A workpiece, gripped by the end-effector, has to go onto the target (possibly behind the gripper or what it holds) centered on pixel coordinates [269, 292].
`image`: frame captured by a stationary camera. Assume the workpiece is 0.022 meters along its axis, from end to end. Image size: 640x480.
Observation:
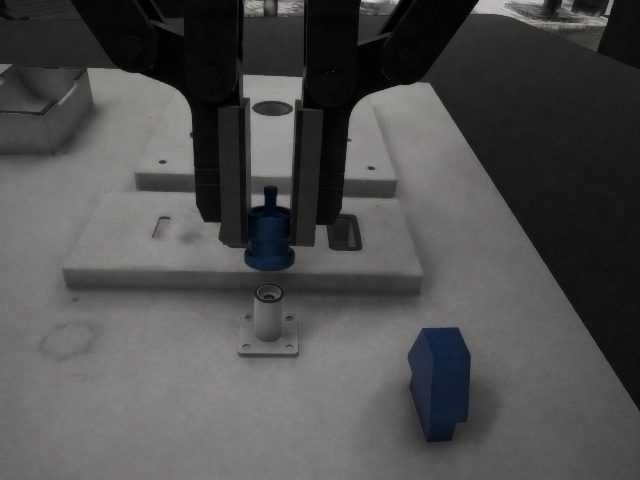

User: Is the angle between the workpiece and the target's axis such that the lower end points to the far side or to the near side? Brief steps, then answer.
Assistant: Lower end at [269, 262]
20 mm back along its center line: [270, 194]
If it were straight, that would be at [270, 201]
The difference has a component of 9.1 px to the far side
At about 1.85 px/mm, that's 9.1 / 1.85 = 4.9 mm
Its top leans asin(4.9 / 20) = 14° that way, so its lower end points to the near side
So: Near side
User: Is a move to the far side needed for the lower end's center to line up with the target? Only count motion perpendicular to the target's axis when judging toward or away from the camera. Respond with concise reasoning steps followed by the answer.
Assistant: Lower end at [269, 262], target at [269, 292]
Gap along the axis ≈ 6.3 mm
Pushed straight on, it lands at [269, 279]
Its miss has a component of 12.5 px to the far side
Scale that way ≈ 2.18 px/mm
Offset = 12.5 / 2.18 = 5.7 mm
So: No
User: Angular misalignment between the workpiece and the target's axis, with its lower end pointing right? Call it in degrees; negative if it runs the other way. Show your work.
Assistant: Lower end at [269, 262]
20 mm back along its center line: [270, 194]
If it were straight, that would be at [270, 201]
The difference has a component of 0.4 px right
At about 3.71 px/mm, that's 0.4 / 3.71 = 0.1 mm
Its top leans asin(0.1 / 20) = 0° that way
So: 0
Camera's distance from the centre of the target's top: 16.0 cm
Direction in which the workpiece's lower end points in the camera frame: [-0.05, 0.94, 0.34]
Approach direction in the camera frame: [-0.06, 0.83, 0.56]
